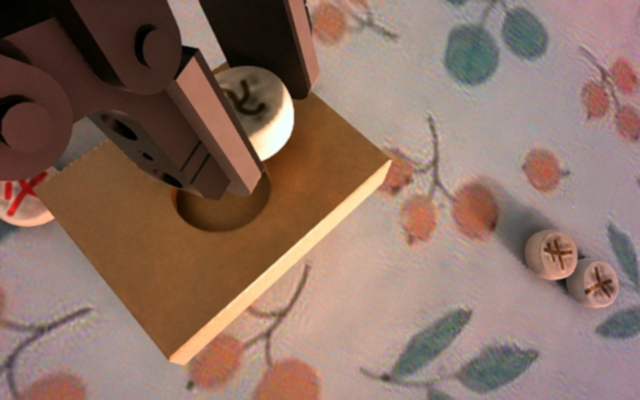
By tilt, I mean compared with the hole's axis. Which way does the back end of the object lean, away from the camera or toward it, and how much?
Away from the camera, 8 degrees.
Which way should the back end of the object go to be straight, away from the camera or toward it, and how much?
Toward the camera, 8 degrees.
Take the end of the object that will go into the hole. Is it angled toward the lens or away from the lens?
Toward the lens
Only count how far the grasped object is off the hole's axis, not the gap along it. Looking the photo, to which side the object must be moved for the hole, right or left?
Left
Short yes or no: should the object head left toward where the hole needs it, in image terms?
Yes
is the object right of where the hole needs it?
yes
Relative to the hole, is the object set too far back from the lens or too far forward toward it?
Too far back from the lens, 6.0 mm.
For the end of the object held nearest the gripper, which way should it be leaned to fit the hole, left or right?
right
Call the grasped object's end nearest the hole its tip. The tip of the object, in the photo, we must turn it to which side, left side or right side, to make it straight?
left
